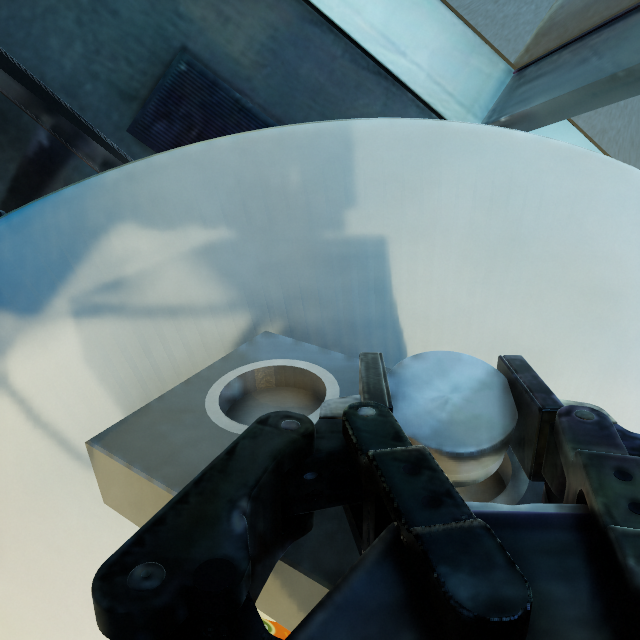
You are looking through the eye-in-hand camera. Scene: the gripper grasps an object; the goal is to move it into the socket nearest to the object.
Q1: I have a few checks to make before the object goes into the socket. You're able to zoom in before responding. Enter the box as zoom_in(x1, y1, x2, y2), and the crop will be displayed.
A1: zoom_in(330, 260, 600, 530)
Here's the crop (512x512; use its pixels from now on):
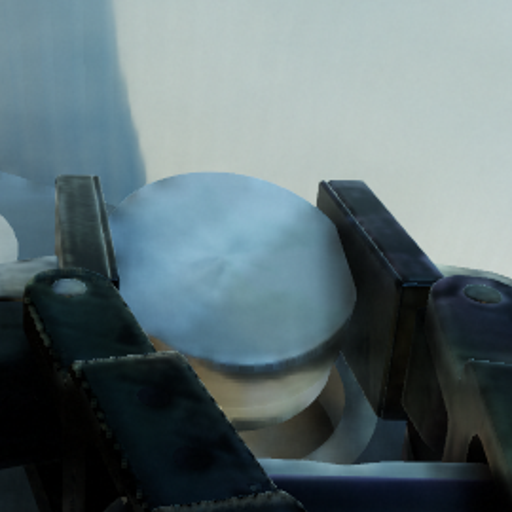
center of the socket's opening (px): (211, 376)
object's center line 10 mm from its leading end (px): (219, 290)
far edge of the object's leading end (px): (220, 245)
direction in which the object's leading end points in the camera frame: [0.05, 0.77, 0.64]
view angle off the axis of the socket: 49.3 degrees
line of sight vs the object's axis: 38.7 degrees
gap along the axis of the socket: 5.2 mm
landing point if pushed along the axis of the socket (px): (211, 354)
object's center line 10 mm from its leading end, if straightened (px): (216, 280)

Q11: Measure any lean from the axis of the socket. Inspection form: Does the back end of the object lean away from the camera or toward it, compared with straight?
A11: The back end leans 13.2° toward the camera.

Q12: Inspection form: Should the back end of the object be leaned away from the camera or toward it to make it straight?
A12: The back end should be leaned 13.2° away from the camera.

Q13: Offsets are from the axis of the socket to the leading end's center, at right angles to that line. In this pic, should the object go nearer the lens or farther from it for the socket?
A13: Nearer

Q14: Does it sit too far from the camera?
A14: Yes.

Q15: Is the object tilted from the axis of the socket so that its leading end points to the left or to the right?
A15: left

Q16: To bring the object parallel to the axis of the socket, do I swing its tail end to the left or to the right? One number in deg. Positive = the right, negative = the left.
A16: -3.3
